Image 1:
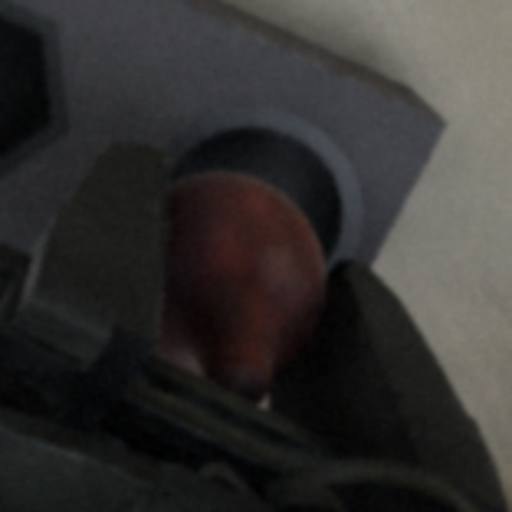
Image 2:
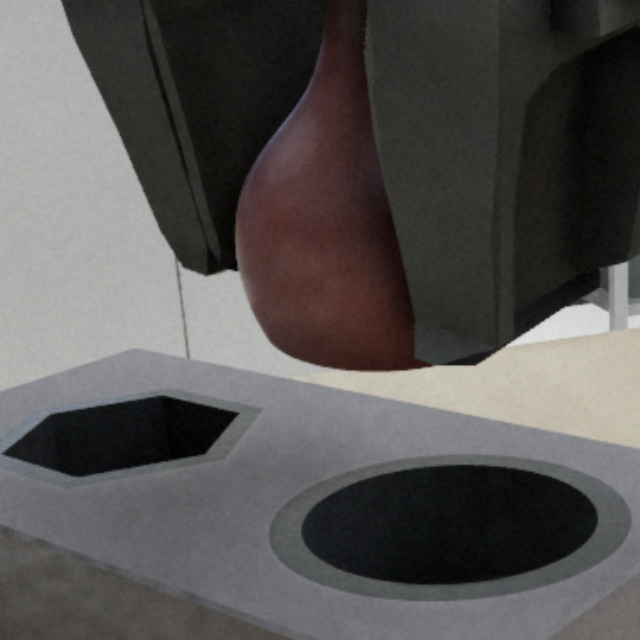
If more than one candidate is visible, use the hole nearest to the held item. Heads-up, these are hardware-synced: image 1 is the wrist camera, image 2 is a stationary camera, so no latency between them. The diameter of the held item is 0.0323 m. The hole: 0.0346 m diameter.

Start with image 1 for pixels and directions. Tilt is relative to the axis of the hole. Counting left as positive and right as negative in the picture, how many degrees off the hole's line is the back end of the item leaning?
-3°
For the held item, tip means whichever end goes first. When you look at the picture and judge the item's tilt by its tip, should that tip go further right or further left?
The tip should go further right.
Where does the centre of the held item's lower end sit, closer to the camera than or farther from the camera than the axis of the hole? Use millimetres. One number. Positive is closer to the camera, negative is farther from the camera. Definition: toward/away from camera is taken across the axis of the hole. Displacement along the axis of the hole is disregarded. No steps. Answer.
2.4
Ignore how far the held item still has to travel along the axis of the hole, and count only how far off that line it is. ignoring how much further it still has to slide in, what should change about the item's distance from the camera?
make it farther
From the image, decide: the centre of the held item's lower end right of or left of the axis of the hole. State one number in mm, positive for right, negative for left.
-6.3
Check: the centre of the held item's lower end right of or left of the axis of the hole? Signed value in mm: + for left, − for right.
6.3
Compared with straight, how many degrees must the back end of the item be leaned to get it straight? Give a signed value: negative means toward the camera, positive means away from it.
-8°
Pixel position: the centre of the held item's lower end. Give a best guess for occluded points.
(217, 248)
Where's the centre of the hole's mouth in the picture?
(250, 215)
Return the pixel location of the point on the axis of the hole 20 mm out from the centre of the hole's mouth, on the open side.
(255, 252)
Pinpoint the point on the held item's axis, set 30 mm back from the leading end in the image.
(232, 350)
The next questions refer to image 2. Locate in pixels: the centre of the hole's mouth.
(448, 518)
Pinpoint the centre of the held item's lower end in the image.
(386, 318)
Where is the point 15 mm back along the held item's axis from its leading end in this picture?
(381, 190)
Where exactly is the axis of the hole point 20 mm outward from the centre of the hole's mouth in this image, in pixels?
(440, 354)
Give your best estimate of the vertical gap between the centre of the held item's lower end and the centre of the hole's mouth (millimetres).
23.6 mm
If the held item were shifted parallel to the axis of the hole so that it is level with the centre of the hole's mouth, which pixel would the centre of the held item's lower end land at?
(399, 510)
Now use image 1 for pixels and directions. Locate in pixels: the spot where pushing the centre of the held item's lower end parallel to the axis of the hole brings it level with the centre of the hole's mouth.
(216, 205)
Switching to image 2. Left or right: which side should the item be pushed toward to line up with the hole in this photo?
right
